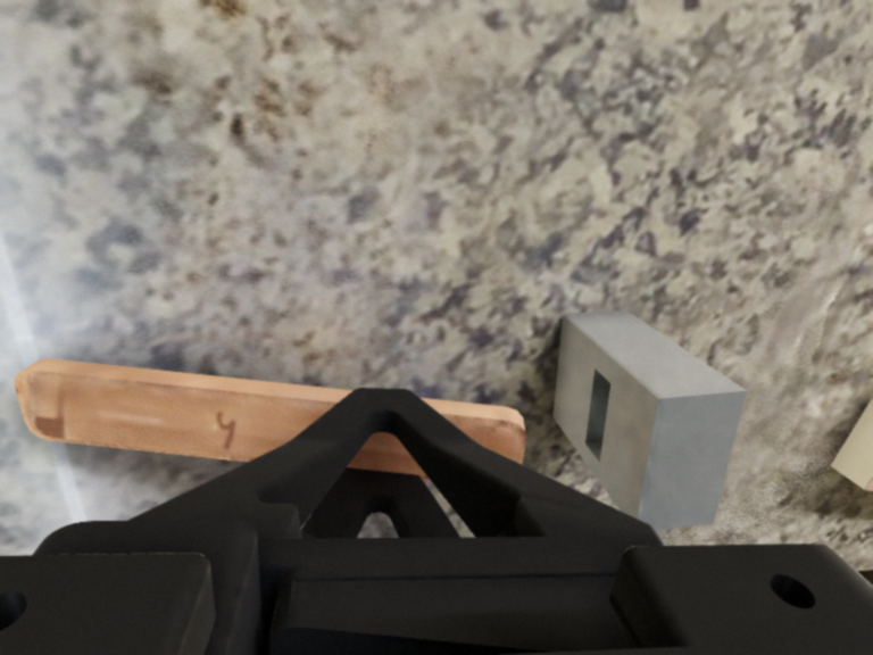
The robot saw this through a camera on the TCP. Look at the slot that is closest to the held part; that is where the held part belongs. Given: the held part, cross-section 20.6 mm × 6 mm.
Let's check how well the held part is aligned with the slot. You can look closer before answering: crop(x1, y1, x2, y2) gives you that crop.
crop(210, 180, 680, 650)
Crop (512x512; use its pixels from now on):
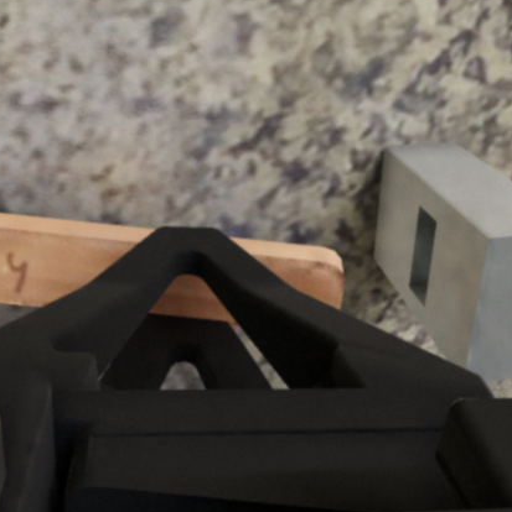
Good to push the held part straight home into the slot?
No. Swing the held part's rear end 12° toward the bottom of the picture and 8° toward the viewer, pivoting on its leading end. Twist it 3° anticlockwise, as seen from its rear end. Move the held part 6.9 mm toward the top of the picture and 2.8 mm away from the viewer. Then slide it straight in.
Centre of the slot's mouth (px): (422, 256)
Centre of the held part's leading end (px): (339, 294)
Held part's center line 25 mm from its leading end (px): (230, 283)
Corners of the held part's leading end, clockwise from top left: (344, 255), (347, 270), (335, 333), (333, 316)
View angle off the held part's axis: 81°
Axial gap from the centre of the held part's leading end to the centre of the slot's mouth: 22.5 mm
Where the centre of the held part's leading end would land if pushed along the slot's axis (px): (432, 285)
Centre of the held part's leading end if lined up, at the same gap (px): (332, 265)
